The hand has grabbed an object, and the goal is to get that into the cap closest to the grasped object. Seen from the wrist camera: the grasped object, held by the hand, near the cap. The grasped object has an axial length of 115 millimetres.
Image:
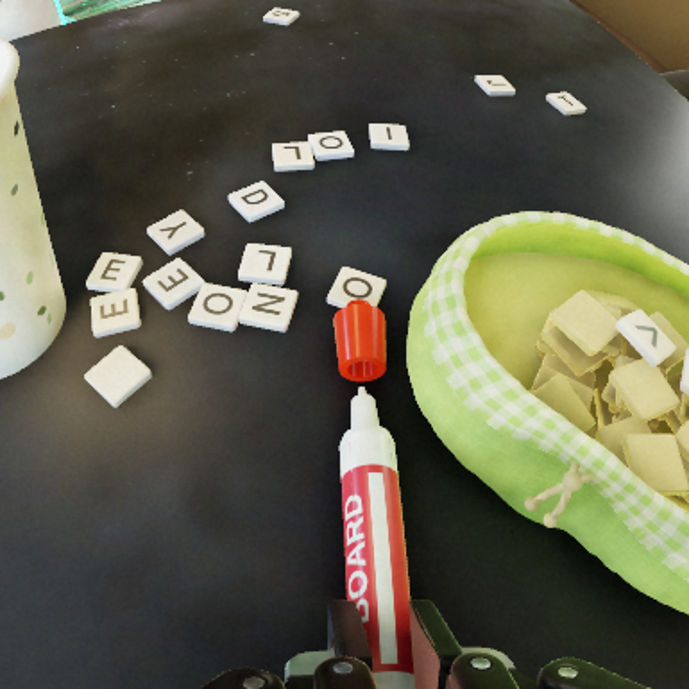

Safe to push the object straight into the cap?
No. Swing the object's tail end 10 degrees away from the camera, pivoting on its leading end. Move the object 4.5 mm towards the camera. Then guide it straight in.
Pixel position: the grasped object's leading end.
(361, 387)
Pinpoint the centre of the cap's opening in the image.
(362, 369)
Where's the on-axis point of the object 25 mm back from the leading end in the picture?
(367, 445)
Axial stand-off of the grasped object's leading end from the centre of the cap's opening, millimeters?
4.6 mm
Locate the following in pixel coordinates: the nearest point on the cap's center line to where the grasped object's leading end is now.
(363, 381)
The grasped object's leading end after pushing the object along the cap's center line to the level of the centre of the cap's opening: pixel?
(361, 376)
